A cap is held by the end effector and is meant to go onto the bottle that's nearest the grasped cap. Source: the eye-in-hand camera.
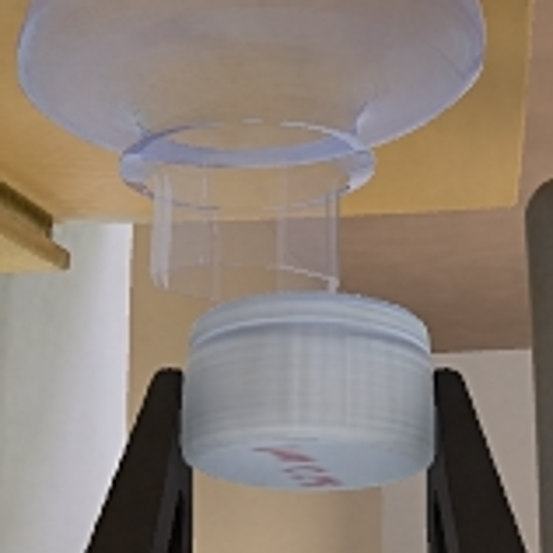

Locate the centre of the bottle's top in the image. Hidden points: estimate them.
(245, 286)
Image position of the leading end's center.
(309, 335)
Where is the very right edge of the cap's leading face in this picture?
(427, 336)
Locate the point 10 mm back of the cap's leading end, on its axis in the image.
(308, 405)
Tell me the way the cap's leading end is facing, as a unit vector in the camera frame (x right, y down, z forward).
[0.00, -0.81, 0.58]
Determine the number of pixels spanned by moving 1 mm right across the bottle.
7.1
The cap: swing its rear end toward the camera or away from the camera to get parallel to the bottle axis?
away
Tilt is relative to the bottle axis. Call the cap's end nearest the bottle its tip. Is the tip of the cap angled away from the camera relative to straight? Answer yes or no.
yes
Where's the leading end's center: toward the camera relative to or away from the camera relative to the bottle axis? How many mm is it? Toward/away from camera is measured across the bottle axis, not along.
Unclear from this view: somewhere between 11 mm toward and 0 mm. I'd look again from closer, or from another side.
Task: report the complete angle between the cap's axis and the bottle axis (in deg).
11°
